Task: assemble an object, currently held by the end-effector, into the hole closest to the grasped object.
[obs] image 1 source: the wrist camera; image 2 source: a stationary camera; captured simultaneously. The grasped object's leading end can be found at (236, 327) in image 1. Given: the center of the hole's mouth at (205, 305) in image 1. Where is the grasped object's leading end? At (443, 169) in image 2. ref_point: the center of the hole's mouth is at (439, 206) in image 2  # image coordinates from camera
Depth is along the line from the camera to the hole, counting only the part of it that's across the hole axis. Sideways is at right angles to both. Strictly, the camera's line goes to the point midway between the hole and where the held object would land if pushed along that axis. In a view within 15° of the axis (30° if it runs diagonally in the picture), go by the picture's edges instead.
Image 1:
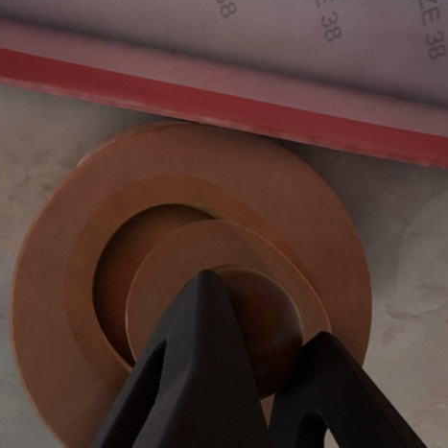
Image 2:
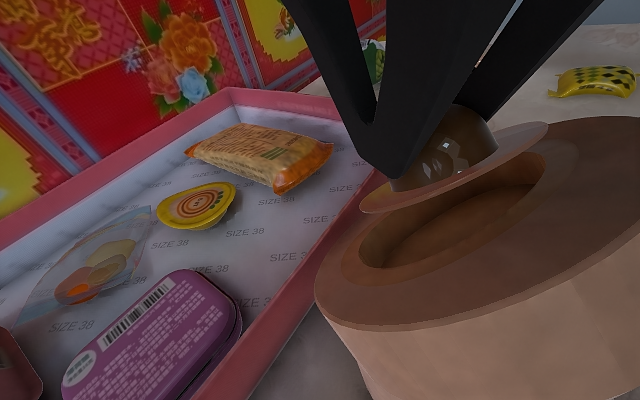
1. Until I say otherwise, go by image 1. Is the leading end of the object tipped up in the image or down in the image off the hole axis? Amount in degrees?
1 degree up
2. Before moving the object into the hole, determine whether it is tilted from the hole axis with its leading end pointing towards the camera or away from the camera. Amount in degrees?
7 degrees towards
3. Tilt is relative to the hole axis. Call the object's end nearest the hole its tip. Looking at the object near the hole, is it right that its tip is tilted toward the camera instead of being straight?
Yes
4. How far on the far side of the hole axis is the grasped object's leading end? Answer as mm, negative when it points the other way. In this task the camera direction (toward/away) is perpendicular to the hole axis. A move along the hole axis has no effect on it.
6.4
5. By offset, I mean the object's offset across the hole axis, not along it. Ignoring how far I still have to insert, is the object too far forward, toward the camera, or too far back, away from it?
It's too far back.
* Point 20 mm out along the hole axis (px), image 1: (228, 316)
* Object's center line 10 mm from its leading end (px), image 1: (255, 338)
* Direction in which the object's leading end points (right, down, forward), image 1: [-0.31, -0.01, 0.95]
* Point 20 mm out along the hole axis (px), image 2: (400, 144)
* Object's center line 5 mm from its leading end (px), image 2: (435, 152)
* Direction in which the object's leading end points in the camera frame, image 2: [0.46, 0.88, 0.11]
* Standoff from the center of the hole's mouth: 7.6 mm
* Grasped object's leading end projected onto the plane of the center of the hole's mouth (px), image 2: (457, 192)
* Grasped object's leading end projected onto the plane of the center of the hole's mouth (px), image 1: (227, 322)
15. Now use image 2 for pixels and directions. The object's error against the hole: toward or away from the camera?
Away
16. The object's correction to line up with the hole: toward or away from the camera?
Toward
